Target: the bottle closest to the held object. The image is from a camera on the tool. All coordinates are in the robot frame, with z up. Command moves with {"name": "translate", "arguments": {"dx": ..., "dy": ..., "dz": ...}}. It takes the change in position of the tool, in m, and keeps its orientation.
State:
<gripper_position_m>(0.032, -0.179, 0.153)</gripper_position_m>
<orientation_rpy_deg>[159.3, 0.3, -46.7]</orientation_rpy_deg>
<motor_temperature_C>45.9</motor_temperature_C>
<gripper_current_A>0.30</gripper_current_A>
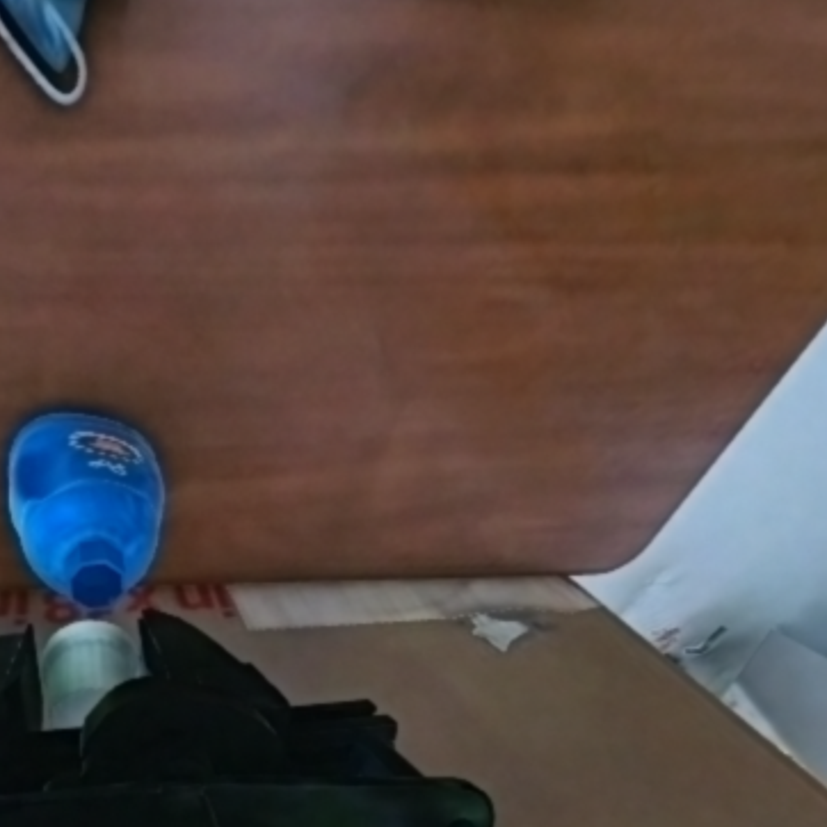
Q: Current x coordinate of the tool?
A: 0.032
